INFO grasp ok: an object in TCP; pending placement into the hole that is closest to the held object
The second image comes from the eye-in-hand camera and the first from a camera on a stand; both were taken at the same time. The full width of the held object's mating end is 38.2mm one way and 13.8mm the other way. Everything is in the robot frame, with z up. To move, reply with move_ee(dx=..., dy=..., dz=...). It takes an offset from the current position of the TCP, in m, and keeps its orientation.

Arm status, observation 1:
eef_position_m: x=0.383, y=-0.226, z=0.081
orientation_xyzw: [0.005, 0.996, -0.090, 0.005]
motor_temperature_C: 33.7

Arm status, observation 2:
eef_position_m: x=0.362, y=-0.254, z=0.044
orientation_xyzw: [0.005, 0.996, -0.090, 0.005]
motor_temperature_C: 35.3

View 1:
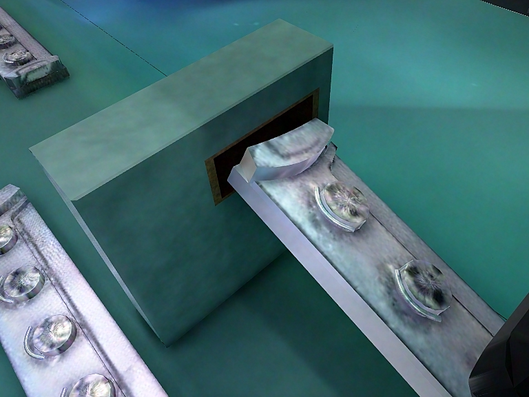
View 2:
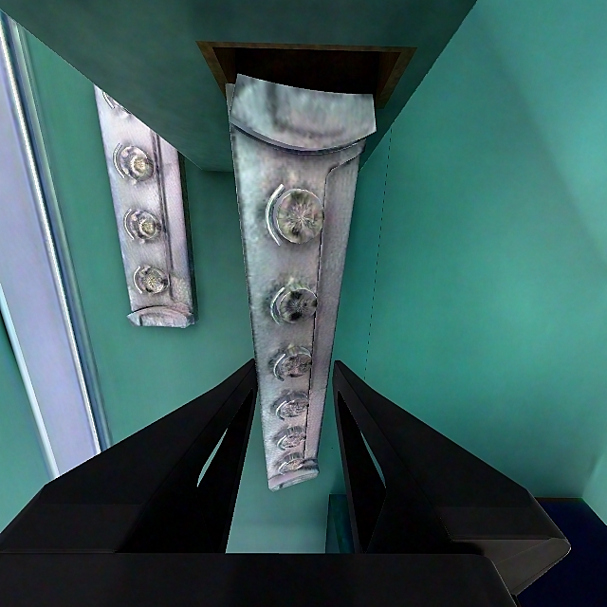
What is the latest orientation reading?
[0.005, 0.996, -0.090, 0.005]

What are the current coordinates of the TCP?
x=0.362, y=-0.254, z=0.044
